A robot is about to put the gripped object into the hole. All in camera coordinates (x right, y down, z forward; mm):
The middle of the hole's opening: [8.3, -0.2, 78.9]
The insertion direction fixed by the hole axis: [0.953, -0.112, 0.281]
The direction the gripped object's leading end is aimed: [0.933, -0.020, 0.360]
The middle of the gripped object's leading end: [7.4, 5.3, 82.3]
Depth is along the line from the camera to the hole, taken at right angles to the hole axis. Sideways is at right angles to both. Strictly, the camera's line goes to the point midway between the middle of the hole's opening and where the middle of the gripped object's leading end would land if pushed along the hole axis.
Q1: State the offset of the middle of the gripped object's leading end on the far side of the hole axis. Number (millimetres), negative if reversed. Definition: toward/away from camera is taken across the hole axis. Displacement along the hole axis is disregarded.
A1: +4
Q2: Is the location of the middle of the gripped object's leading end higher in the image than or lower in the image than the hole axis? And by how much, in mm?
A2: 5 mm lower
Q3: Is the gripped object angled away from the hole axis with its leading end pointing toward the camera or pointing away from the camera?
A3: Away
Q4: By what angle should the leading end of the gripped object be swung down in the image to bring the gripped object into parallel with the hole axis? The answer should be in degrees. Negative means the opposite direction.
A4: -4.8
